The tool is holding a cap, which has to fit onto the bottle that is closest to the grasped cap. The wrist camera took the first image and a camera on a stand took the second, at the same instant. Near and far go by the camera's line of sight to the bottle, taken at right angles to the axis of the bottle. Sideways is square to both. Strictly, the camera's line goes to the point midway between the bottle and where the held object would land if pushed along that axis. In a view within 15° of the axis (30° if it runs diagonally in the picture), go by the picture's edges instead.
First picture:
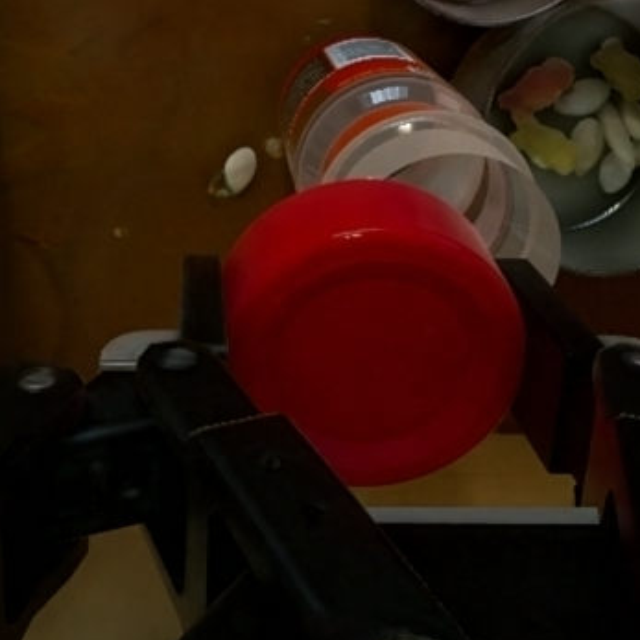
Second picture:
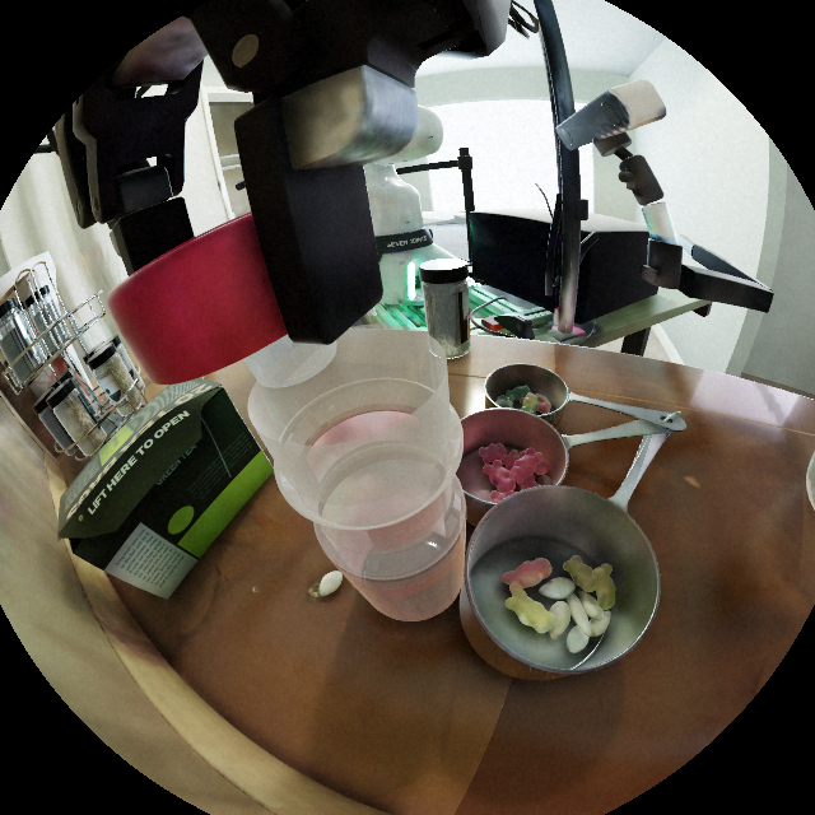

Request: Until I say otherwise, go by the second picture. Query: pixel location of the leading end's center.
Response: [242, 309]
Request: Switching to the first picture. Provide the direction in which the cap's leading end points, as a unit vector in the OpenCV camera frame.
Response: [-0.01, -0.37, 0.93]
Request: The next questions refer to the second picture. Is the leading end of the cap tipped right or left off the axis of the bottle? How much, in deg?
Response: 3° right
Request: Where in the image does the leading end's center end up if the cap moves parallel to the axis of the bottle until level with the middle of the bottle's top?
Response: [291, 423]
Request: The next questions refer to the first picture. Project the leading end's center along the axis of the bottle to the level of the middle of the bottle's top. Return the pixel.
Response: [331, 235]
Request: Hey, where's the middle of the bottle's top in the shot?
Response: [429, 225]
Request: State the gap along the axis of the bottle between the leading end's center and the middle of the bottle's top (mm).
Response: 35
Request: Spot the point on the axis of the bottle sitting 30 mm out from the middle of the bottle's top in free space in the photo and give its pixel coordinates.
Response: [465, 282]
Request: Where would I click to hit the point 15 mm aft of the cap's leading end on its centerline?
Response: [368, 353]
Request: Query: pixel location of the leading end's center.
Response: [355, 307]
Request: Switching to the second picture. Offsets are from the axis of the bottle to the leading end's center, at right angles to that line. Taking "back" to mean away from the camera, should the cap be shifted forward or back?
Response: forward
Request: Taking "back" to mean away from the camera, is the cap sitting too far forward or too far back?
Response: too far back
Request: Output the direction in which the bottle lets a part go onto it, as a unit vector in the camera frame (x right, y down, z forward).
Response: [0.13, 0.76, 0.64]
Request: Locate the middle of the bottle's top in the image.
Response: [361, 430]
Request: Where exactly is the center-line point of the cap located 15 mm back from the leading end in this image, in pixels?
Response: [217, 251]
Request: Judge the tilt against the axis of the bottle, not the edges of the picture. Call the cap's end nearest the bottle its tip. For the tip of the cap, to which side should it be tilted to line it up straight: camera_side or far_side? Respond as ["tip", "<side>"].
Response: ["tip", "camera_side"]
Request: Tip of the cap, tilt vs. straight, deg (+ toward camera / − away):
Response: -3°
